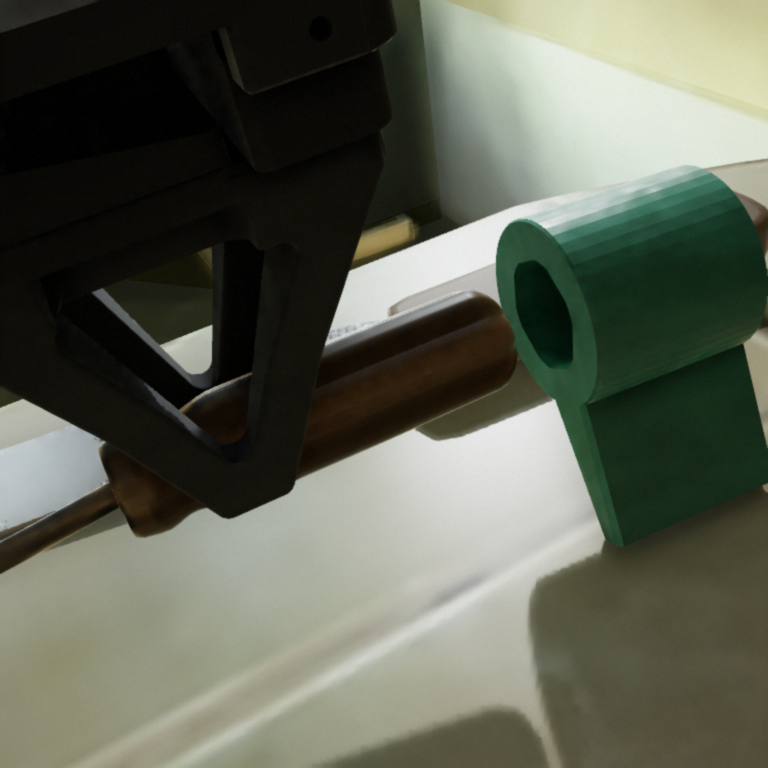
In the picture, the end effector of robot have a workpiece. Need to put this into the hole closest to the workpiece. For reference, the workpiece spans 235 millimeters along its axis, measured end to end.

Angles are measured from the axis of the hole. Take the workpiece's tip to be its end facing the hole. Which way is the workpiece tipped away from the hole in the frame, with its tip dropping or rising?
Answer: rising
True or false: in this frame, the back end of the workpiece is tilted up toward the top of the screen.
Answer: False
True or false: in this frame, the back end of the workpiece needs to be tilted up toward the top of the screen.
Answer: True
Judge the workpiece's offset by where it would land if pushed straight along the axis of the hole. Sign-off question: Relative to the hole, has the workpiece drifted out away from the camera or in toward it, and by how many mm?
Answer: In toward the camera, 4.5 mm
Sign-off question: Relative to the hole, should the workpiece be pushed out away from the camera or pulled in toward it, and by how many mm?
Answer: Out away from the camera, 4.5 mm
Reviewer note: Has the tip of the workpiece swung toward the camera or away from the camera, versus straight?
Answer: The tip has swung 3° toward the camera.
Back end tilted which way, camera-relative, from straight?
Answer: Away from the camera.
